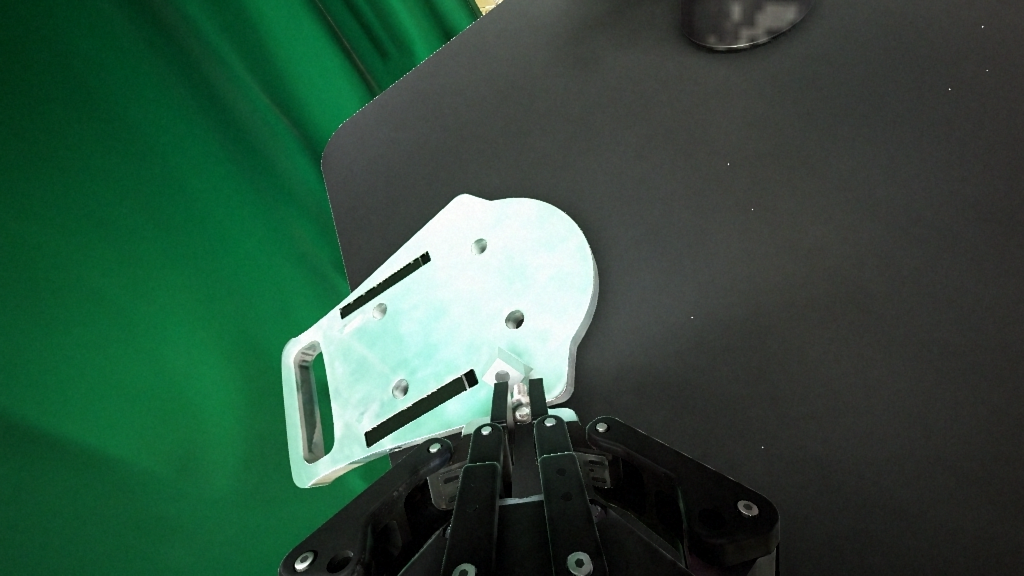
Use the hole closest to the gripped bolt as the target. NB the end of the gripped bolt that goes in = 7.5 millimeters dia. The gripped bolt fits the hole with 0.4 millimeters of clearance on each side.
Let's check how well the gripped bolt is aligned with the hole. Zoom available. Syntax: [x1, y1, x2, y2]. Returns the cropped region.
[480, 340, 580, 440]
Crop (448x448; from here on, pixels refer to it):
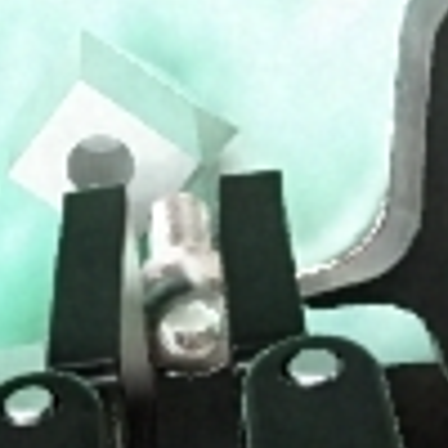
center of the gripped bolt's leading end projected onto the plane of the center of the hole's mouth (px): (179, 218)
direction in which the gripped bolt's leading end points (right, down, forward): [-0.03, -0.21, 0.98]
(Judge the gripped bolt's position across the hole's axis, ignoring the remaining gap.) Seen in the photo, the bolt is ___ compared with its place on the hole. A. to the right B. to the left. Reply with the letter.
A
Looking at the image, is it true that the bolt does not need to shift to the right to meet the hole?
Yes
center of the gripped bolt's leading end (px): (179, 221)
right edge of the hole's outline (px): (135, 164)
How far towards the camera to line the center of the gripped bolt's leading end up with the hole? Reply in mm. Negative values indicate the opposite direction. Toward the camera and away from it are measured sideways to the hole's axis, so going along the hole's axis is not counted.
7.3
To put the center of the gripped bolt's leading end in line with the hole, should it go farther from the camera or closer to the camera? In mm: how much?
closer, 7.3 mm
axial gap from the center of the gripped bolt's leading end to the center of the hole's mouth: 0.7 mm
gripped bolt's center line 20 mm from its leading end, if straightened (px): (188, 302)
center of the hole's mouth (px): (100, 166)
